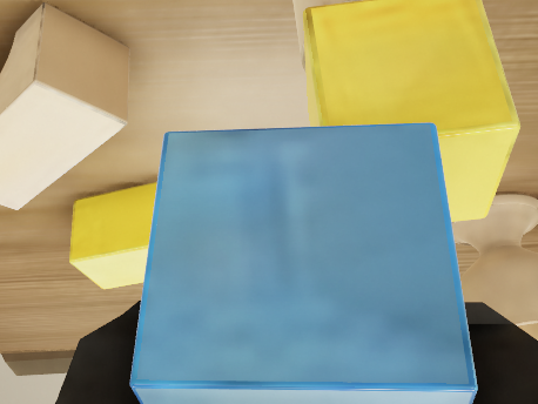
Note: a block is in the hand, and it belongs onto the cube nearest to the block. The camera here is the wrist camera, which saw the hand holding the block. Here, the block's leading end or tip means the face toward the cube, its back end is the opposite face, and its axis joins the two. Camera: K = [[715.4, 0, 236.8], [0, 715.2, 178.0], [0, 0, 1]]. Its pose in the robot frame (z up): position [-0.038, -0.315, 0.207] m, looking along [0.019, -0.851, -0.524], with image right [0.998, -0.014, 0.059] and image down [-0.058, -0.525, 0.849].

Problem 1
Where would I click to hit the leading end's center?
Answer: (307, 269)
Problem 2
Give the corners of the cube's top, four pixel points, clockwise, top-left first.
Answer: (320, 148), (525, 124), (489, 220), (324, 238)
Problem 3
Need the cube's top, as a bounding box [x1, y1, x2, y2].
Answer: [320, 124, 525, 238]
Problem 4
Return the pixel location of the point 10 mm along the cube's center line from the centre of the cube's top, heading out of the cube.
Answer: (425, 242)
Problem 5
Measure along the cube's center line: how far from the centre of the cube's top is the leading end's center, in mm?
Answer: 16.3 mm
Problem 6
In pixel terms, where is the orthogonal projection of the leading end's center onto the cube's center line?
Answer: (433, 279)
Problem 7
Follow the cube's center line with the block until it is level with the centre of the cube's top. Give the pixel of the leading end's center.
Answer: (295, 173)
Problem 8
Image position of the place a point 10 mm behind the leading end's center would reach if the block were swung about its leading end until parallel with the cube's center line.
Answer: (315, 336)
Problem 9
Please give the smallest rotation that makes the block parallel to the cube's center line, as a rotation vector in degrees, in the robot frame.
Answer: [7, 7, 0]
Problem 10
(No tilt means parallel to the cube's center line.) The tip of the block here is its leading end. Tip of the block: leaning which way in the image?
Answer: Right
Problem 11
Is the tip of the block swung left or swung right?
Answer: It's swung right.
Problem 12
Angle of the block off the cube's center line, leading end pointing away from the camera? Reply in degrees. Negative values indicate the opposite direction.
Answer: 7.8
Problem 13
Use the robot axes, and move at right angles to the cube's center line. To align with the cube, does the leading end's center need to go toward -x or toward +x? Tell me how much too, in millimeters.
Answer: 19.6 mm +x
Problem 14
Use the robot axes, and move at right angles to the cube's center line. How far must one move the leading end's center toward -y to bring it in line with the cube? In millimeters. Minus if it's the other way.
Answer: 6.6
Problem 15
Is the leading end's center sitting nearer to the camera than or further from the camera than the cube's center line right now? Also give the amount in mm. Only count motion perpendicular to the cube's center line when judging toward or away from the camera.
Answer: 10.6 mm nearer
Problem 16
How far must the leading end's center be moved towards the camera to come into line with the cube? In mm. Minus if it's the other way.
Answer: -10.6
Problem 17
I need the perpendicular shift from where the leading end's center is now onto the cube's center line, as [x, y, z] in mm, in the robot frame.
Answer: [19.6, -6.6, 0.0]
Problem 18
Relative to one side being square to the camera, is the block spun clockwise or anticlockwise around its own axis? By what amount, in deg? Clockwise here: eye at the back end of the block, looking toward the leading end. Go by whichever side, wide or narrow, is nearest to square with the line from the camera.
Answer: 2.2° anticlockwise
